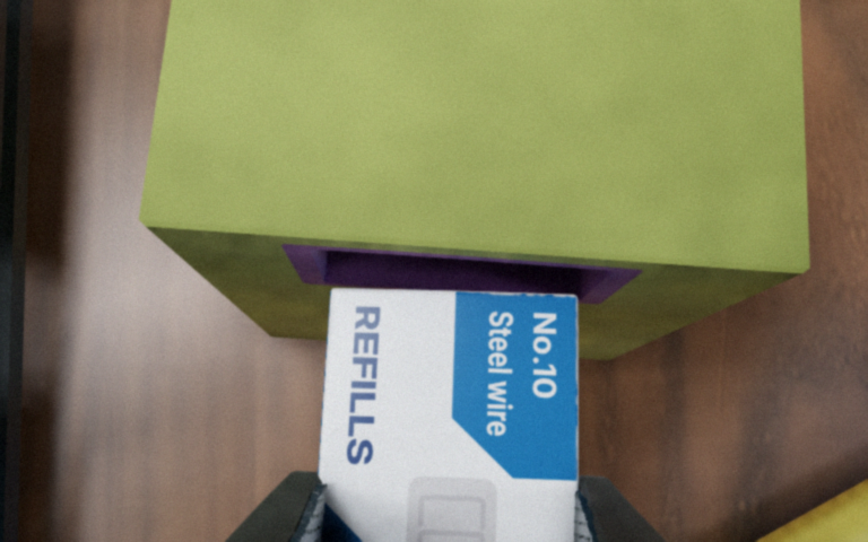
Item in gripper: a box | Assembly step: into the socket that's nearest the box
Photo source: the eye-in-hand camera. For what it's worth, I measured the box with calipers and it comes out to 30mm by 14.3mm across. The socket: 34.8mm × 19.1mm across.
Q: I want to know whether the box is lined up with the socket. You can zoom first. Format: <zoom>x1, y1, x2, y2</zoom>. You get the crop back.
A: <zoom>280, 2, 820, 542</zoom>
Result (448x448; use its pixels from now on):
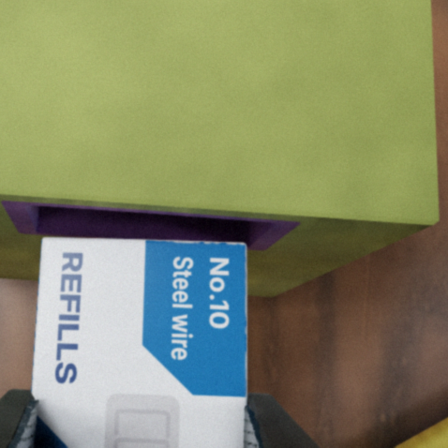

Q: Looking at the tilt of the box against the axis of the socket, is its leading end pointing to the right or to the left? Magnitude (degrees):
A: 2° left

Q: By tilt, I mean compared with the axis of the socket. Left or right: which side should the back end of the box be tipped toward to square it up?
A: Left

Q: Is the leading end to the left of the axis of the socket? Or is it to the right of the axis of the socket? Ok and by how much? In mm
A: 0.2 mm left

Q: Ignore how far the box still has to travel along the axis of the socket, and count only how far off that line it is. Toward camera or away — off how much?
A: 3.8 mm away from the camera.

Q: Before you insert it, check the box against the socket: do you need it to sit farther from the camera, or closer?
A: Closer

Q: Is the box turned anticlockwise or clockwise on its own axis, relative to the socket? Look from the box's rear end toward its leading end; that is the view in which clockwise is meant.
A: anticlockwise

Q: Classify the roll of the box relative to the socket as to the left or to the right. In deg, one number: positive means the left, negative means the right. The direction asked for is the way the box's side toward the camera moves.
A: 4
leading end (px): [144, 248]
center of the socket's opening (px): [146, 228]
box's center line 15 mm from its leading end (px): [140, 346]
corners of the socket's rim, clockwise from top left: [23, 204], [277, 222], [248, 247], [37, 232]
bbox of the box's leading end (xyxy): [40, 235, 247, 259]
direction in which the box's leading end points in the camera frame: [0.04, -0.97, 0.23]
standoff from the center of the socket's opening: 2.4 mm
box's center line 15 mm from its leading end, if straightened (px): [138, 346]
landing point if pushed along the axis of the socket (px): [145, 233]
